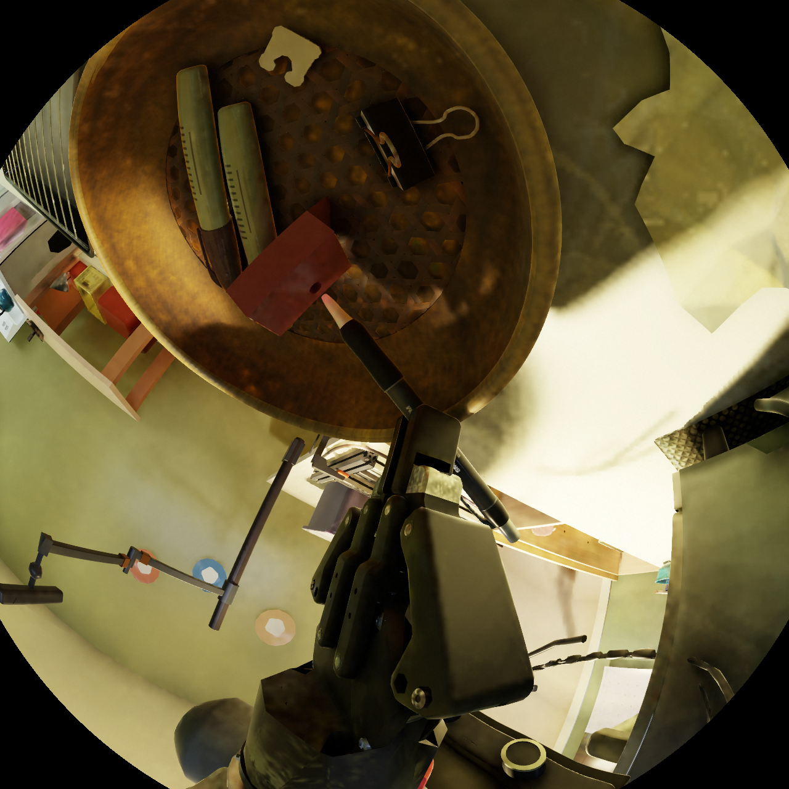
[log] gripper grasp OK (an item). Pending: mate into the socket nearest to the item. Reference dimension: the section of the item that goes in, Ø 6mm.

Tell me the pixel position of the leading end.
x=323, y=295
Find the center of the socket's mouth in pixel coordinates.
x=315, y=288
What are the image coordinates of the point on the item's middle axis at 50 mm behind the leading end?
x=394, y=384
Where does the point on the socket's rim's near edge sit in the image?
x=312, y=285
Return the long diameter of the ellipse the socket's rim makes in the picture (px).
15 px
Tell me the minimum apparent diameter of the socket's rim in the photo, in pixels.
8 px
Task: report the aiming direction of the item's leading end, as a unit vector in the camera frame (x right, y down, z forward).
[-0.62, -0.78, -0.04]
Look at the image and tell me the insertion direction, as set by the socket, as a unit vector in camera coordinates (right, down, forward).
[-0.70, -0.70, 0.15]
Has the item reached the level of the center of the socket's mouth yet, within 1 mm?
no
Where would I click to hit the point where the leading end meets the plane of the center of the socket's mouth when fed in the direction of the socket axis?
x=317, y=289
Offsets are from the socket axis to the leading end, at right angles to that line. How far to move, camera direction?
2.1 mm toward the camera.
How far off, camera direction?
2.1 mm too far from the camera.
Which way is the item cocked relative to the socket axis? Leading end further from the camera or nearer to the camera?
nearer
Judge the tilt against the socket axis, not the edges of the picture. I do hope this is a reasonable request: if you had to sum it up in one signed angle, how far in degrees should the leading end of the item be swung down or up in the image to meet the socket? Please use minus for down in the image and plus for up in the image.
-7.0°
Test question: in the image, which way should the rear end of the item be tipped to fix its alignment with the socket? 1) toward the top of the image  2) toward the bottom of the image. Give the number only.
1
